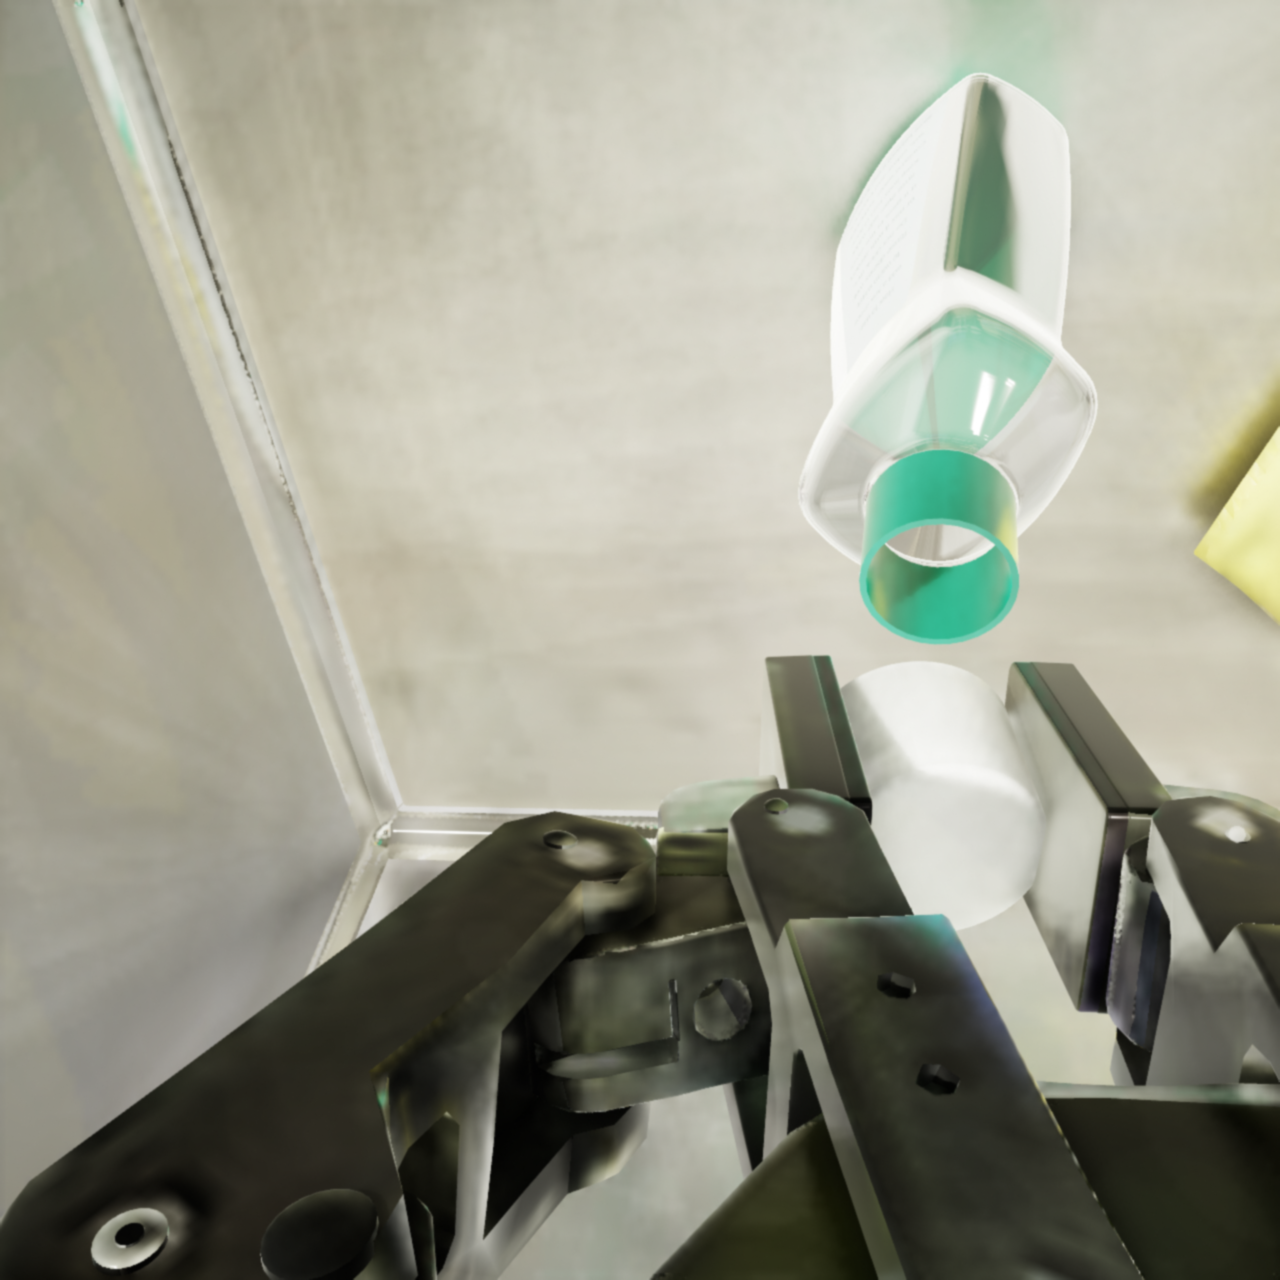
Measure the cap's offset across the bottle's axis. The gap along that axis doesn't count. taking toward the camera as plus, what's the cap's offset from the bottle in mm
+1.3 mm
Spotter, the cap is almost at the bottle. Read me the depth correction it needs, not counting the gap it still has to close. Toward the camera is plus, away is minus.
-1.3 mm
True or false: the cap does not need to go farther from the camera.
False
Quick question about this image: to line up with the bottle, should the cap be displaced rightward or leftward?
It should be displaced rightward.
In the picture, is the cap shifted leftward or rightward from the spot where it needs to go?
It's shifted leftward.
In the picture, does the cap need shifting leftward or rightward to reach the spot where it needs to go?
It needs shifting rightward.
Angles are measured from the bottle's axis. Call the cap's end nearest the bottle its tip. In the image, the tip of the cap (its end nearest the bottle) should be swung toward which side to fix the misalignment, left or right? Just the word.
right
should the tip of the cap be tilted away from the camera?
no
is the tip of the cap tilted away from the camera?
yes
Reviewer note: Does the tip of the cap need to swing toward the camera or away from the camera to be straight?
The tip needs to swing 6° toward the camera.
